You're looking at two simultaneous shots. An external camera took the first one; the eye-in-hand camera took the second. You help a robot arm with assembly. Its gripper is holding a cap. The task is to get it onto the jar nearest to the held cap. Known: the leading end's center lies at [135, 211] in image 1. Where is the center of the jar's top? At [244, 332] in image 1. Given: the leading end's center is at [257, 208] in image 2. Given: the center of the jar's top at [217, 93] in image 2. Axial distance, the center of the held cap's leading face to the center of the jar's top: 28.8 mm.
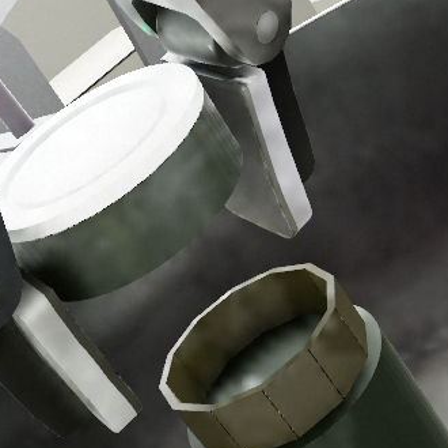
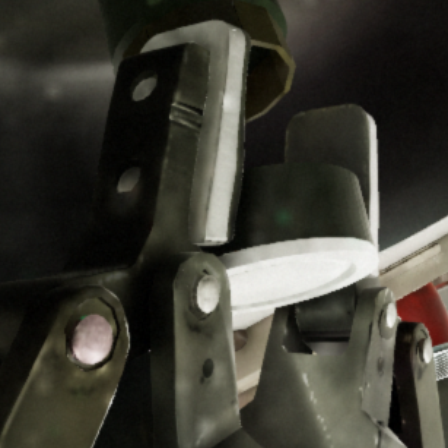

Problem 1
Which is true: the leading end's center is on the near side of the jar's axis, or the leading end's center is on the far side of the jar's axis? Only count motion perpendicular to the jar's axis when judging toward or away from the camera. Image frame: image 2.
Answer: near side
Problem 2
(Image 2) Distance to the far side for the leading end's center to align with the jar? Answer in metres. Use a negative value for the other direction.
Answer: 0.0024
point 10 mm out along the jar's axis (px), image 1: [212, 290]
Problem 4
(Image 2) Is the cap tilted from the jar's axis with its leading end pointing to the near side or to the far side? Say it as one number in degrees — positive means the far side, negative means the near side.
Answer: -3
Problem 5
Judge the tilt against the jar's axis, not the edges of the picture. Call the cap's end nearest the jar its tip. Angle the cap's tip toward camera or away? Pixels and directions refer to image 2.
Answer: away
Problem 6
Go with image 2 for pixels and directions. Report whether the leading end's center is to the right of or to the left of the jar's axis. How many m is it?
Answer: right, 0.0007 m
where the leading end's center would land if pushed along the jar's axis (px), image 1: [232, 337]
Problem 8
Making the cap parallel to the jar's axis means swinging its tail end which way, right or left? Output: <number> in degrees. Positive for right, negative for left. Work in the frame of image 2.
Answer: 7
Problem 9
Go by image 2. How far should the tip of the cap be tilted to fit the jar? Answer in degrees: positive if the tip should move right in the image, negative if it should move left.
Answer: -7°
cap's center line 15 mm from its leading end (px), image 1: [82, 140]
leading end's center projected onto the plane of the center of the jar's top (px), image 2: [218, 86]
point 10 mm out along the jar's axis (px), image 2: [229, 132]
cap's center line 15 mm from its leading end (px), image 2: [271, 288]
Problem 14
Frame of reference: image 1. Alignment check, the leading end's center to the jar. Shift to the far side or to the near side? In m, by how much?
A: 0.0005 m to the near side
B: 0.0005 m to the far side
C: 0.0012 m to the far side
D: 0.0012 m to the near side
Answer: D
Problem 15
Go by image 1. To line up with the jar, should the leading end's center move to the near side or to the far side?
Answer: near side
